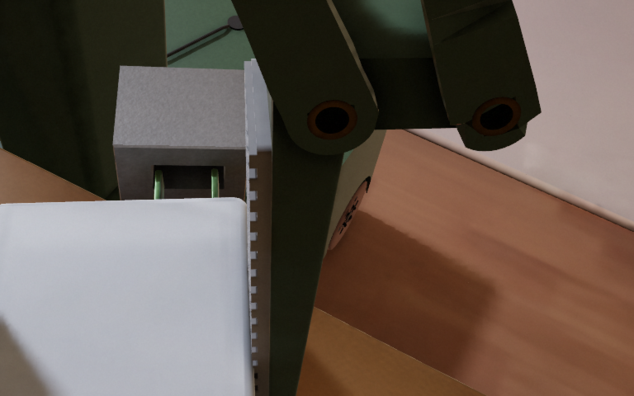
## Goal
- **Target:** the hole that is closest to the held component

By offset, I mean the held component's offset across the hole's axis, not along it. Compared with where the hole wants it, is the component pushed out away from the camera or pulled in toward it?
Pulled in
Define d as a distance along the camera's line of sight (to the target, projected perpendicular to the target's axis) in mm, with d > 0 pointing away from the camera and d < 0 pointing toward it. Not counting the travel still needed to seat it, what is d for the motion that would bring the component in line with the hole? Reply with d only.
2.6
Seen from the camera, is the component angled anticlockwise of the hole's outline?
Yes
